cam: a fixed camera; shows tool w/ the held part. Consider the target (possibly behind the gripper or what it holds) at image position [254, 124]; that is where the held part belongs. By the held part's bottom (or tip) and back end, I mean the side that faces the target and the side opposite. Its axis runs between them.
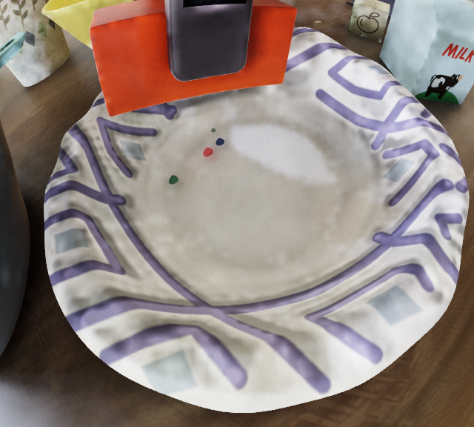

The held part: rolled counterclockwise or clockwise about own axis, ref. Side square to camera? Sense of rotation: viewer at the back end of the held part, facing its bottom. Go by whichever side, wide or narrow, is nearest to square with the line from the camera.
Counterclockwise

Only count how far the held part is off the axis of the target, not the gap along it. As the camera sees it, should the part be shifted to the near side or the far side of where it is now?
the near side

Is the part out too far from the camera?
Yes

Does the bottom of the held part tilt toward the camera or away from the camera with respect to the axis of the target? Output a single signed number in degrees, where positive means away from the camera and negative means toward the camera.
-7.0

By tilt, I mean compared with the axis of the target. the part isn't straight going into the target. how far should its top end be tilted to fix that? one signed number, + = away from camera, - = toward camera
-7.0°

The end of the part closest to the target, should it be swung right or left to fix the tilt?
It should be swung right.
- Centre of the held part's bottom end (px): [190, 77]
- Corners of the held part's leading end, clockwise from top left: [106, 79], [249, 54], [284, 84], [109, 118]
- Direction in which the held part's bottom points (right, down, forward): [-0.09, 0.57, 0.82]
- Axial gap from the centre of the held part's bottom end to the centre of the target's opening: 8 mm
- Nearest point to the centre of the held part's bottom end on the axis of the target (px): [254, 104]
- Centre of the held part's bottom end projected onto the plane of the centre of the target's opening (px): [194, 95]
